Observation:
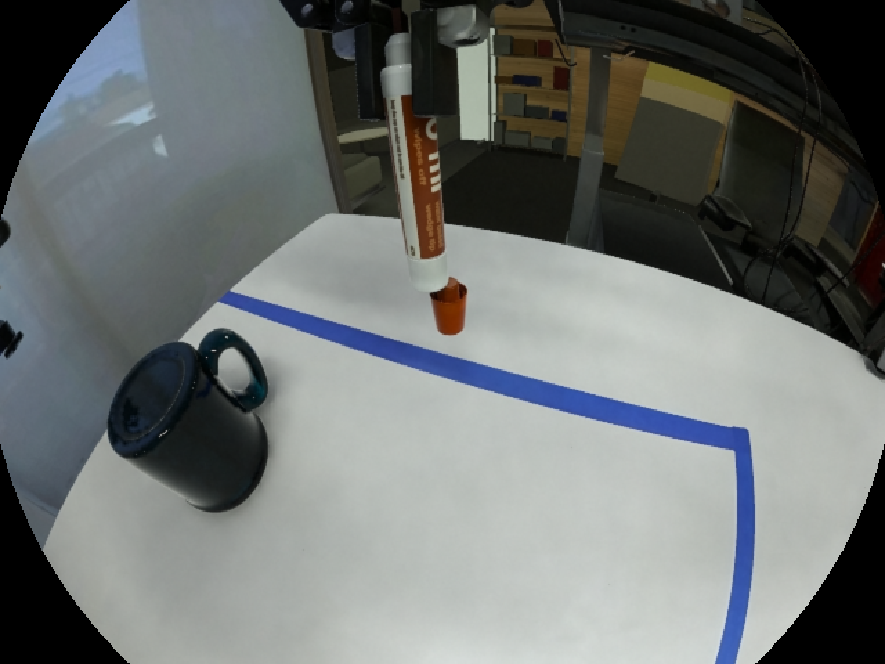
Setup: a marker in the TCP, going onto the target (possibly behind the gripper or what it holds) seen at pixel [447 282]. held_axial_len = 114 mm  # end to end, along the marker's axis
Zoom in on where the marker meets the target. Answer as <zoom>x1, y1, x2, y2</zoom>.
<zoom>360, 210, 500, 350</zoom>
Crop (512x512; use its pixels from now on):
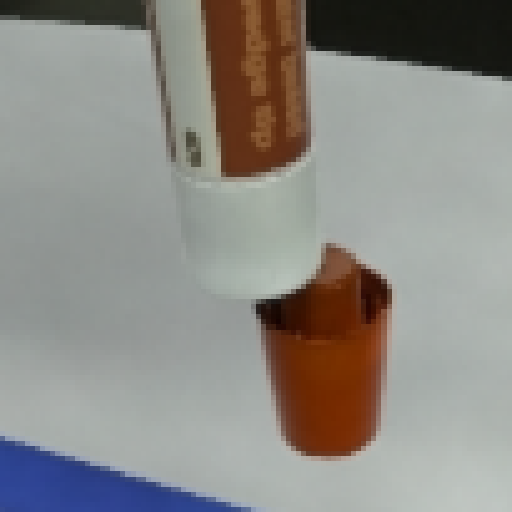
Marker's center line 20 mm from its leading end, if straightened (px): [241, 120]
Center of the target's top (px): [320, 264]
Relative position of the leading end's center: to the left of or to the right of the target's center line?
Left
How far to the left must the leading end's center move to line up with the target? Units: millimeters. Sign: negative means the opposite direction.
-8
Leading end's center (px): [254, 260]
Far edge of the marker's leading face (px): [253, 221]
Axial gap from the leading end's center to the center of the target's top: 2 mm
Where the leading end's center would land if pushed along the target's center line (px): [255, 275]
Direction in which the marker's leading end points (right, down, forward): [0.07, 0.71, 0.70]
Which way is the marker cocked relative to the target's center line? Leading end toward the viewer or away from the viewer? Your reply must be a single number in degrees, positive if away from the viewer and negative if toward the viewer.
-0.5
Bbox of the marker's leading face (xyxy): [185, 220, 323, 302]
